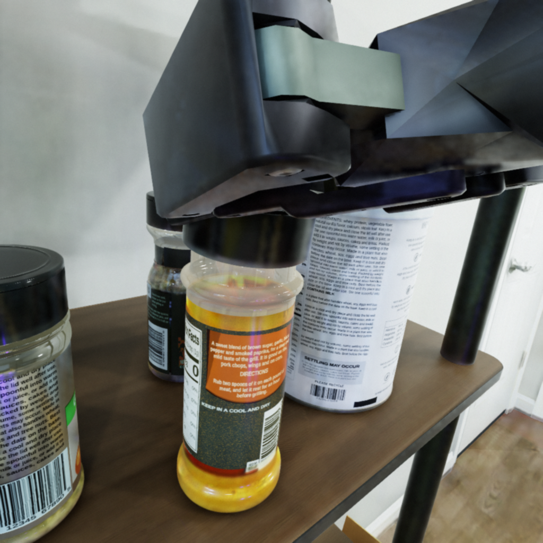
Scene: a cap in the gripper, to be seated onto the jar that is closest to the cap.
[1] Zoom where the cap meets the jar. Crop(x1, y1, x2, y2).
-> crop(130, 130, 340, 340)
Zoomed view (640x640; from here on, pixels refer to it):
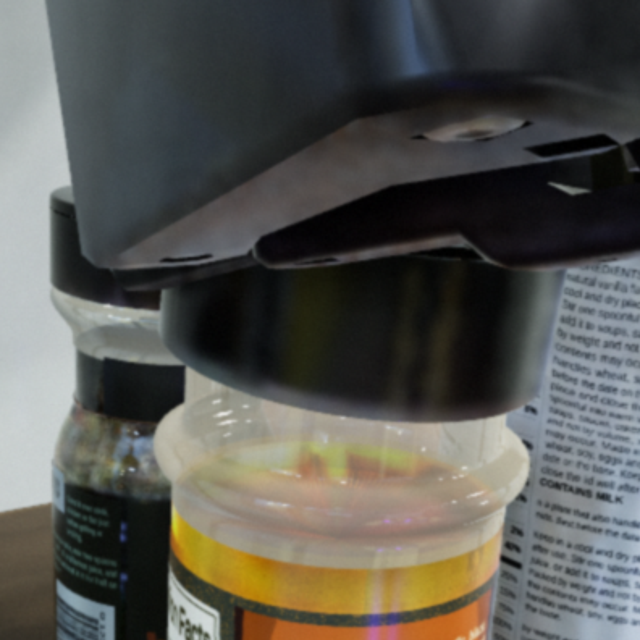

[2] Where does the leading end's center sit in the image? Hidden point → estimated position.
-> (354, 349)

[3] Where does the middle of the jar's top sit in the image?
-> (345, 423)

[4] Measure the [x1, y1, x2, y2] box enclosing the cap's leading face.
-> [159, 291, 541, 423]

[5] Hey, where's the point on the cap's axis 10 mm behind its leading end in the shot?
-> (364, 281)

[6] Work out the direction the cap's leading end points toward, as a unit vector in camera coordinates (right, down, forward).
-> [-0.16, 0.92, 0.36]

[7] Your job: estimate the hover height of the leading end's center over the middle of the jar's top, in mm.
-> 11

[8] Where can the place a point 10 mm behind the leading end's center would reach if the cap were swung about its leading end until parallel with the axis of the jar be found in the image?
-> (359, 280)

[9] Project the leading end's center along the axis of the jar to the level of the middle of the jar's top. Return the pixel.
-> (349, 424)

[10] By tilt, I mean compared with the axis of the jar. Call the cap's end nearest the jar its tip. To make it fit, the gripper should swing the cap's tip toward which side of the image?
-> Right

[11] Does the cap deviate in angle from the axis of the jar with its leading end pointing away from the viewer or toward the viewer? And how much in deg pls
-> 3.2 degrees away

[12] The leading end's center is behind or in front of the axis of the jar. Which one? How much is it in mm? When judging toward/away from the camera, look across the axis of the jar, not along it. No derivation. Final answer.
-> 0 mm

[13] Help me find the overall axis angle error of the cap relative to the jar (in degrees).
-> 5.1
